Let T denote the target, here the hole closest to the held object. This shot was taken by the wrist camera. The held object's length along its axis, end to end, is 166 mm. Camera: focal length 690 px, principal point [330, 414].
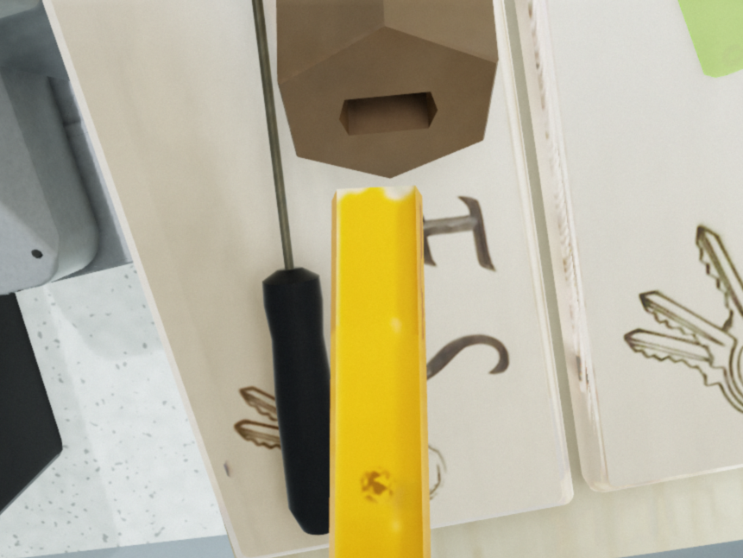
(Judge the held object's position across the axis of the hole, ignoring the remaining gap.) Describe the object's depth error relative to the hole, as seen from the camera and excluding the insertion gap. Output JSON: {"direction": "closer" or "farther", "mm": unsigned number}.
{"direction": "closer", "mm": 11}

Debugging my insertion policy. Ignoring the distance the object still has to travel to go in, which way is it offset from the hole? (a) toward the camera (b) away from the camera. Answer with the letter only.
a

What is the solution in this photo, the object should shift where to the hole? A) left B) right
B

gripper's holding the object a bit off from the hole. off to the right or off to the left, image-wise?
to the left

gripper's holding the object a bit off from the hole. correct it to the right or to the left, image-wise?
to the right

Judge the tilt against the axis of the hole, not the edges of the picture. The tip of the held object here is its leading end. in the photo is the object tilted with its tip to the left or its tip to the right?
right
